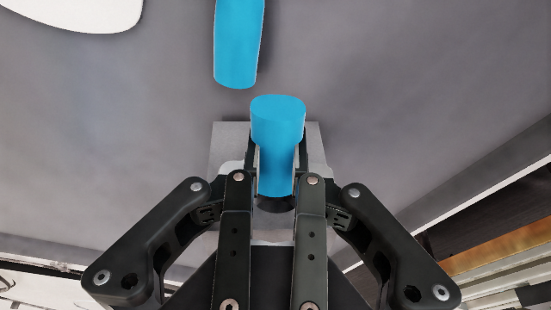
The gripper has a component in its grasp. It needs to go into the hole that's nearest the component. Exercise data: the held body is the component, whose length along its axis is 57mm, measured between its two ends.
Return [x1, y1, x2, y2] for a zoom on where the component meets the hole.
[210, 80, 360, 230]
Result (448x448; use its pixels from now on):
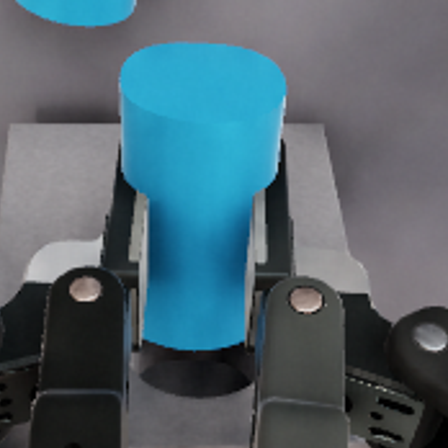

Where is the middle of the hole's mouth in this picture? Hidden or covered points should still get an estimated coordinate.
(198, 348)

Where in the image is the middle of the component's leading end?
(193, 305)

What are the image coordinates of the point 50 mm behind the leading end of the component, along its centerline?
(209, 116)

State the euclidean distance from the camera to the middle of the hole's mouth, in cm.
19.8 cm

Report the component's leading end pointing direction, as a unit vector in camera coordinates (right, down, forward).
[-0.06, 0.72, 0.69]

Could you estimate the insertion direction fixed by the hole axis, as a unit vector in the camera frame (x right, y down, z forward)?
[-0.05, 0.64, 0.76]

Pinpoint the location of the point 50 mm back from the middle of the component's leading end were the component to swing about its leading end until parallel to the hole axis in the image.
(207, 136)

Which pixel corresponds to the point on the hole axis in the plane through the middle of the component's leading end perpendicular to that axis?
(201, 318)

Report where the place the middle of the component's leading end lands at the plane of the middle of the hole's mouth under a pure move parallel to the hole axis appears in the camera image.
(190, 335)

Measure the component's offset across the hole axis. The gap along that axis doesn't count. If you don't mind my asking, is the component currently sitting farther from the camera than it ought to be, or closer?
farther

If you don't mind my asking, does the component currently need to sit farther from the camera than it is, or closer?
closer

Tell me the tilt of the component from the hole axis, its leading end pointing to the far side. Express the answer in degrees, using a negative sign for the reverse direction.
-6.2

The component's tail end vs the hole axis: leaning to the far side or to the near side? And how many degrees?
far side, 6.2°
